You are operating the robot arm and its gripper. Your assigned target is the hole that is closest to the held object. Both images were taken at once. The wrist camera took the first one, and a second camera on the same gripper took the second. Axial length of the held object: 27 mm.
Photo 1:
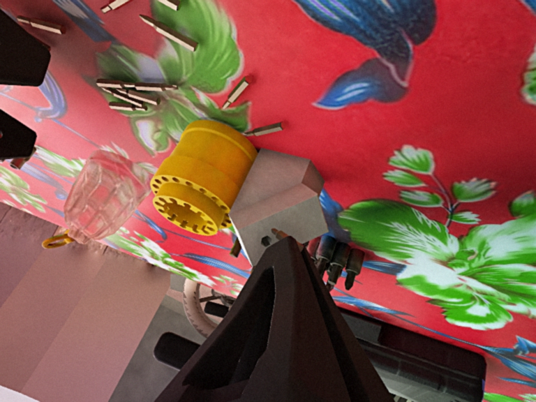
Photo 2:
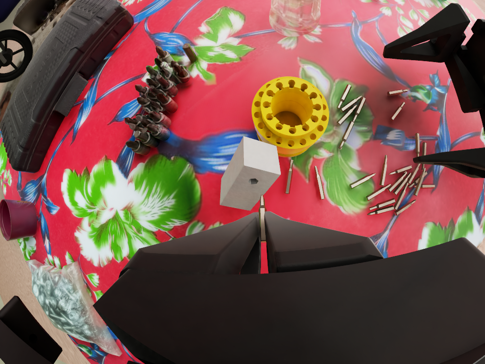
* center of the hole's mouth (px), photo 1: (266, 241)
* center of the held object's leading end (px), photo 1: (272, 229)
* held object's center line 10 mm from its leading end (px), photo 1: (281, 235)
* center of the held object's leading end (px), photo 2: (262, 194)
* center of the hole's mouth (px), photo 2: (253, 181)
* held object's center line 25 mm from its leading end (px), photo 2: (263, 238)
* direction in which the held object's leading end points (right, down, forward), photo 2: [0.00, -0.87, 0.49]
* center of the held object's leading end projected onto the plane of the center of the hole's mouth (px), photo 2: (261, 187)
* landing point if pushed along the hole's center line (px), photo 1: (269, 225)

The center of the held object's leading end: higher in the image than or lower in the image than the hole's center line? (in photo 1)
higher

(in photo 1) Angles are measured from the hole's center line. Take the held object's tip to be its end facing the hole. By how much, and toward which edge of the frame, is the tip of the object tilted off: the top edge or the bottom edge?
4° toward the bottom edge

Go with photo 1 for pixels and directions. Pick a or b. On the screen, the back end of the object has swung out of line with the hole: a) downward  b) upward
b

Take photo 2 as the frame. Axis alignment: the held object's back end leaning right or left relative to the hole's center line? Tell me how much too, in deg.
left, 1 deg
